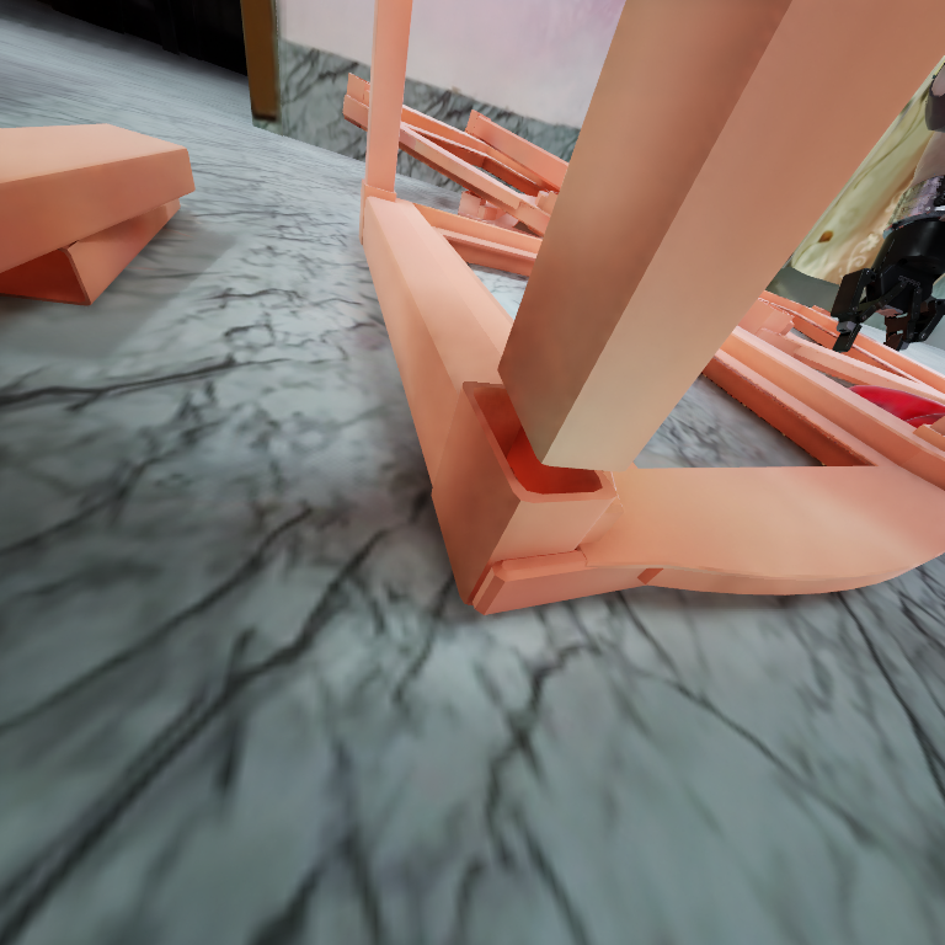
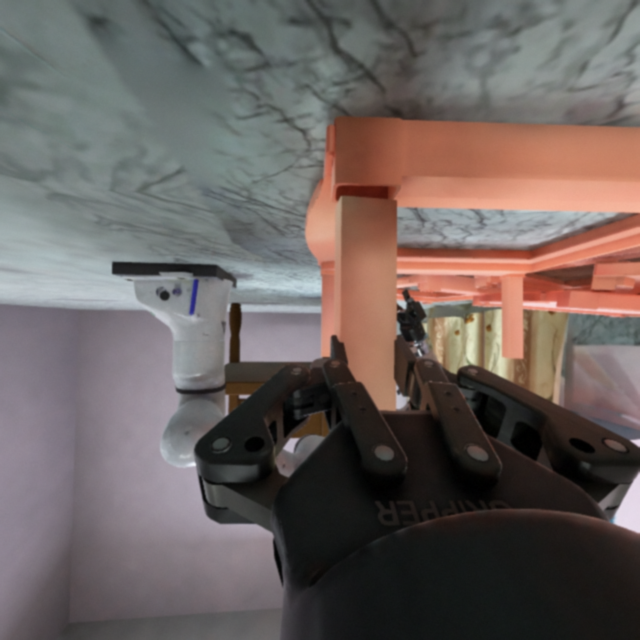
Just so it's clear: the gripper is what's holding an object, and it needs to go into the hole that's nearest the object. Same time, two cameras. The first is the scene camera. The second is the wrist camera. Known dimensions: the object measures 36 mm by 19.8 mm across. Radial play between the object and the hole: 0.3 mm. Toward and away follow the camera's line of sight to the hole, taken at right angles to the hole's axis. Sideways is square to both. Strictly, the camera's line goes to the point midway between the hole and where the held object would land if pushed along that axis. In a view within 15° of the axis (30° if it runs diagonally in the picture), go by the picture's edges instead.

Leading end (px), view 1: (554, 413)
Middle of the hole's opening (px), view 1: (531, 433)
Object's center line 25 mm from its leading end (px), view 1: (612, 298)
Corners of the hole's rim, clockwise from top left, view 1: (467, 385), (537, 391), (610, 492), (523, 495)
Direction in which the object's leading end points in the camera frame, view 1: [-0.27, 0.71, 0.65]
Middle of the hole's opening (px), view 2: (364, 194)
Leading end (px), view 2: (365, 205)
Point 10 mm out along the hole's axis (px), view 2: (364, 209)
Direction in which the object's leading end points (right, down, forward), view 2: [0.01, -1.00, 0.02]
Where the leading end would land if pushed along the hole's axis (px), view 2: (365, 197)
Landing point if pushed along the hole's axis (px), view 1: (545, 430)

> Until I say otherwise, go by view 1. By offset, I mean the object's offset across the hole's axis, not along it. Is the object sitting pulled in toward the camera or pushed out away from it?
Pushed out away from the camera, 3.6 mm.

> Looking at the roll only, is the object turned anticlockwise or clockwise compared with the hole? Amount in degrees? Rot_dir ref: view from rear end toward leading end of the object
Clockwise, 6.6 degrees

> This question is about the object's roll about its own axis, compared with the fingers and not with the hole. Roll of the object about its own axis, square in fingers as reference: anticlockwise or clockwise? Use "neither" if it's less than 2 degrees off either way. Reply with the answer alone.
Clockwise

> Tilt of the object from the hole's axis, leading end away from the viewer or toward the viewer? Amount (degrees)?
Toward, 0.2 degrees

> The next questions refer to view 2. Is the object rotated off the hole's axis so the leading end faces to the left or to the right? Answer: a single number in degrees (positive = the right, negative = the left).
-0.1
